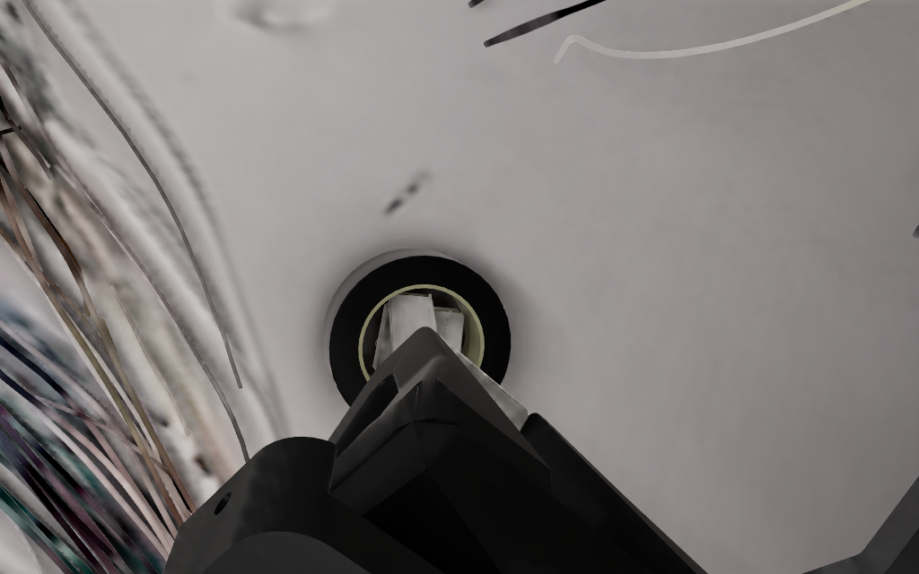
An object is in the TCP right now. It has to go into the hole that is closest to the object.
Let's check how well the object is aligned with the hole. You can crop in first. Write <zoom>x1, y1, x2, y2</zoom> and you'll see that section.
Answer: <zoom>160, 154, 580, 574</zoom>
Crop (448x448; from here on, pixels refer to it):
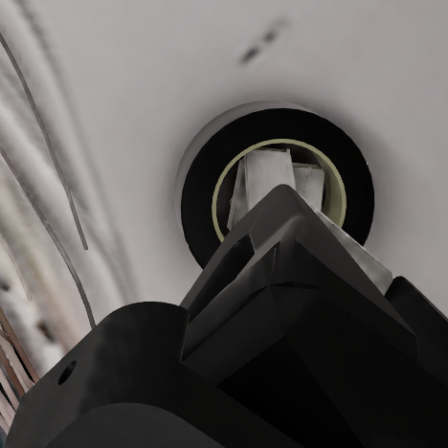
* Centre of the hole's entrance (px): (280, 206)
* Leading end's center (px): (307, 268)
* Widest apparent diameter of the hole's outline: 128 px
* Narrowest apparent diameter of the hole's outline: 122 px
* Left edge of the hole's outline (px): (215, 209)
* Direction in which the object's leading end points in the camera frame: [-0.26, -0.19, 0.95]
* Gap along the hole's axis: 105.0 mm
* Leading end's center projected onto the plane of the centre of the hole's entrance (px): (227, 172)
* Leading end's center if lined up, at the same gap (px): (384, 317)
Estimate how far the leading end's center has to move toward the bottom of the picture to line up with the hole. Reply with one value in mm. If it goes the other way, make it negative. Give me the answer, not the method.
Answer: 10.7
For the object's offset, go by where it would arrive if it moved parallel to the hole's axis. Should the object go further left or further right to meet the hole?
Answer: right
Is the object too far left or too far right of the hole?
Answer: left
